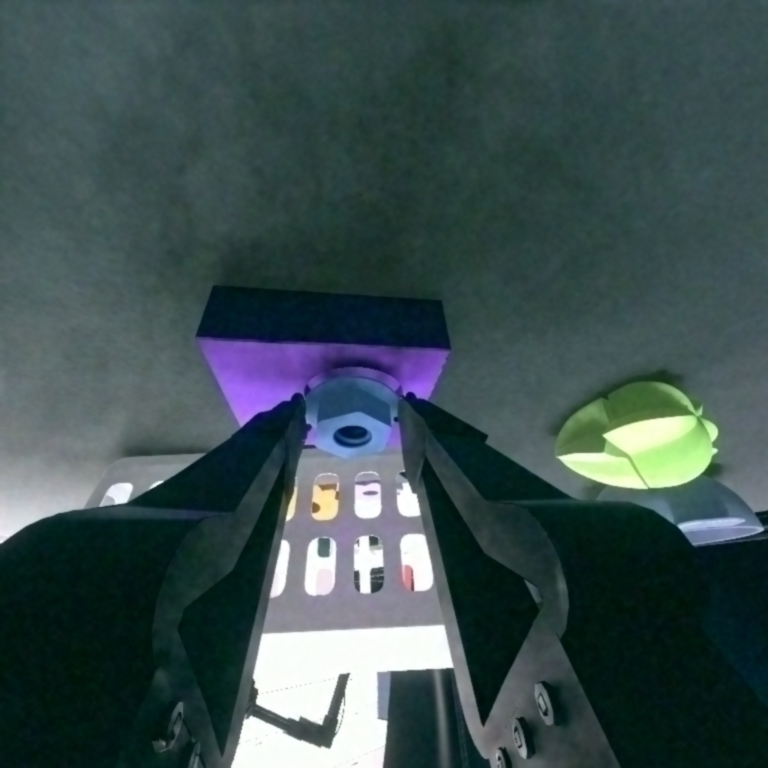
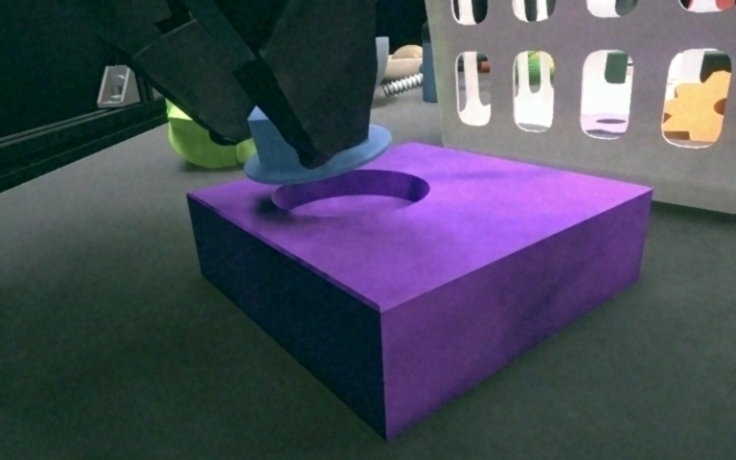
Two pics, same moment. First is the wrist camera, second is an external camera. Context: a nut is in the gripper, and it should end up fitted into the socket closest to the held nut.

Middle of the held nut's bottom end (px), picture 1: (352,408)
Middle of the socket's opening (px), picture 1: (354,396)
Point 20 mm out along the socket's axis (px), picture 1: (353,443)
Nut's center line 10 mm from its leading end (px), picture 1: (352,431)
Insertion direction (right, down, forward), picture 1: [-0.04, -0.83, 0.55]
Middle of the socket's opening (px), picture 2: (350,189)
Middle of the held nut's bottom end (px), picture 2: (318,155)
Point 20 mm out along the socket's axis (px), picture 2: (345,107)
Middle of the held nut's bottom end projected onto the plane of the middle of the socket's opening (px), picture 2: (322,198)
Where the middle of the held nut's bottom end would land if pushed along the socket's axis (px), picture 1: (352,383)
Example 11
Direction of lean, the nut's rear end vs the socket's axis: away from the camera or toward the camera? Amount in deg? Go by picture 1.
Toward, 10 degrees
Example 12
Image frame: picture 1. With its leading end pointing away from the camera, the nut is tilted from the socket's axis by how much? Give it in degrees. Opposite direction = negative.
+10
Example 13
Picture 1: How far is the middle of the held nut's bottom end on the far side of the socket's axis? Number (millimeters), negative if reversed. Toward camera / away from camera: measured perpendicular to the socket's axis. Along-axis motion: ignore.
-8.9
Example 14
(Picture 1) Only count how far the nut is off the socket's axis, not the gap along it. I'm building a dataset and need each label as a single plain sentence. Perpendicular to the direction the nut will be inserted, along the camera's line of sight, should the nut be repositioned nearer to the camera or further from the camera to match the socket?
It should be repositioned further from the camera.
